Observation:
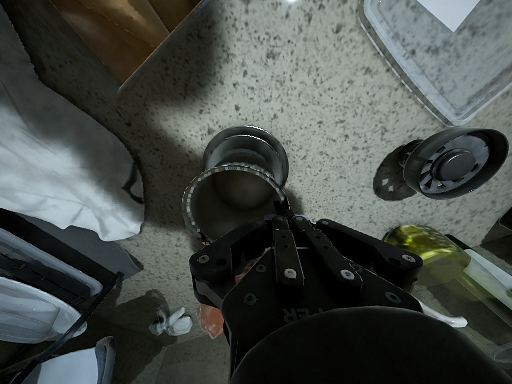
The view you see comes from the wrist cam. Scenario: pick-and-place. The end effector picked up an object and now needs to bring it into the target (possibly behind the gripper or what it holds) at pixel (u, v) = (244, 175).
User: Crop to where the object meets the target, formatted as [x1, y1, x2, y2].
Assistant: [150, 110, 300, 260]
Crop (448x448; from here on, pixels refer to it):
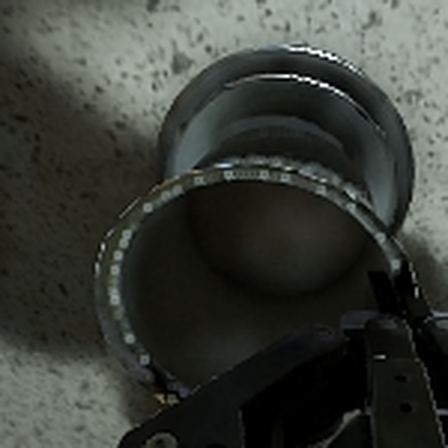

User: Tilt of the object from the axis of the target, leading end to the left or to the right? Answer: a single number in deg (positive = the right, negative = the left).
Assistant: 1.2

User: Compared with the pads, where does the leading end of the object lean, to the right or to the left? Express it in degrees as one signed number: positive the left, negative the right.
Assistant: -2.2

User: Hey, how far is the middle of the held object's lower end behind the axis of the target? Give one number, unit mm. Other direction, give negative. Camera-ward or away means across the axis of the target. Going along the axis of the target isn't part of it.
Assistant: 9.0

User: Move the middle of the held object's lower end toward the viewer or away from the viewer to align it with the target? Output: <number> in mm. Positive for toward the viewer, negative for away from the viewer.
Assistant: 9.0

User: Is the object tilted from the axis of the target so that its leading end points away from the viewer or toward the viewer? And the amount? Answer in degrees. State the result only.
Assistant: 0.6° away
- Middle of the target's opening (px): (282, 196)
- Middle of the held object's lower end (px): (279, 218)
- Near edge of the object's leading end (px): (295, 128)
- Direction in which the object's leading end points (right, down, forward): [0.02, -0.46, 0.89]
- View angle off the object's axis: 24.6°
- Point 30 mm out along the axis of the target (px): (277, 222)

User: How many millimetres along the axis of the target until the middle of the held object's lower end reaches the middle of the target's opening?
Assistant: Can't tell exactly from this far: probably 0 to 12 mm. A closer look would settle it.
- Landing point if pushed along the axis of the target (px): (280, 213)
